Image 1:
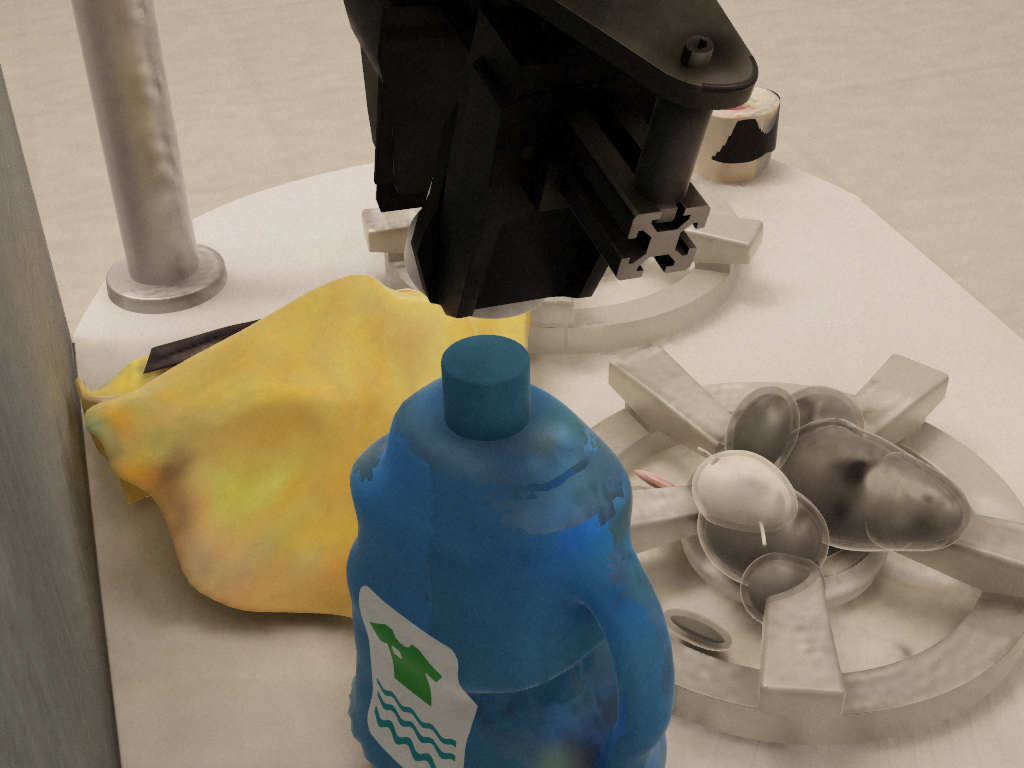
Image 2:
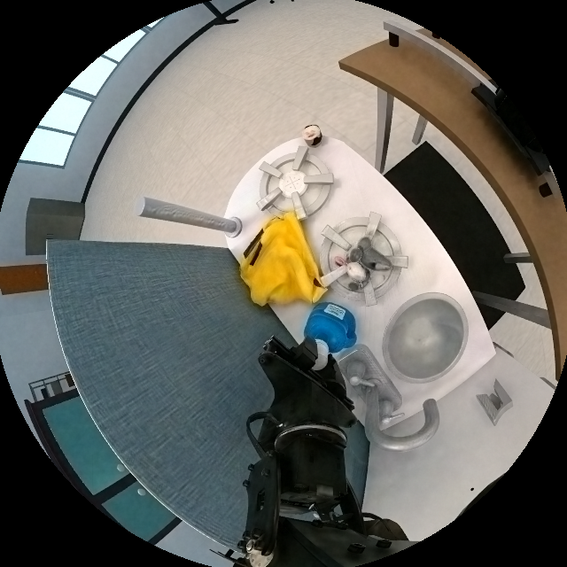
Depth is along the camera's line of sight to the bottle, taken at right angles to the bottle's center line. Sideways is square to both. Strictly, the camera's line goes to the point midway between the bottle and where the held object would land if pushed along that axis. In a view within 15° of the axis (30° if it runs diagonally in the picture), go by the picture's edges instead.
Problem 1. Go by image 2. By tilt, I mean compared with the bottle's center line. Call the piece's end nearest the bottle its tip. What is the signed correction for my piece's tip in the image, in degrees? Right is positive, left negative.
16.2°

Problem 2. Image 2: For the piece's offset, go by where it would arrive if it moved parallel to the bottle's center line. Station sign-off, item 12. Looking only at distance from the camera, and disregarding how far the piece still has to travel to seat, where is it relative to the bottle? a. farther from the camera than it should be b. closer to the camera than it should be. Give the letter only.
a

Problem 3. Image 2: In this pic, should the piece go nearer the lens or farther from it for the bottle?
Nearer
